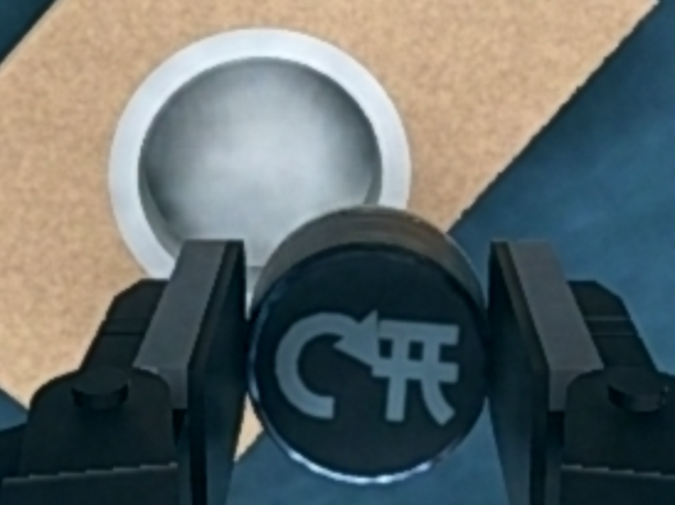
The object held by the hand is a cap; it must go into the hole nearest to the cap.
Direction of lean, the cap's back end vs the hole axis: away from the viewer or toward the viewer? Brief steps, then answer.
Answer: Leading end at [368, 319]
10 mm back along its center line: [367, 343]
If it were straight, that would be at [376, 350]
The difference has a component of 8.1 px toward the viewer
At about 7.66 px/mm, that's 8.1 / 7.66 = 1.1 mm
Its back end leans asin(1.1 / 10) = 6° that way, so its leading end points away from the viewer
Final answer: Toward
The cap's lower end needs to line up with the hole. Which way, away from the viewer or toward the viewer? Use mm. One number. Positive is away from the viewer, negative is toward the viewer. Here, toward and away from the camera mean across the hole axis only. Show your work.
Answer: Leading end at [368, 319], hole at [261, 176]
Gap along the axis ≈ 21.7 mm
Pushed straight in, it lands at [354, 262]
Its miss has a component of 99.9 px away from the viewer
Scale that way ≈ 6.6 px/mm
Offset = 99.9 / 6.6 = 15.1 mm
Final answer: -15.1
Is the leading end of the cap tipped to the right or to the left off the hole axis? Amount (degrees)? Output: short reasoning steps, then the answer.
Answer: Leading end at [368, 319]
10 mm back along its center line: [367, 343]
If it were straight, that would be at [376, 350]
The difference has a component of 7.3 px to the left
At about 8.17 px/mm, that's 7.3 / 8.17 = 0.9 mm
Its back end leans asin(0.9 / 10) = 5° that way, so its leading end points to the right
Final answer: 5 degrees right
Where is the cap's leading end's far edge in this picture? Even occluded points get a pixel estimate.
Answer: [384, 432]
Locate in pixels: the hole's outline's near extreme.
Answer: [241, 57]
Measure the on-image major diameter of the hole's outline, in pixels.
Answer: 246
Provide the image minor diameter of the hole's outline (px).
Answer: 235
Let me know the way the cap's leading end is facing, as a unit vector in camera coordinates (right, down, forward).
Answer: [0.02, -0.09, 1.00]
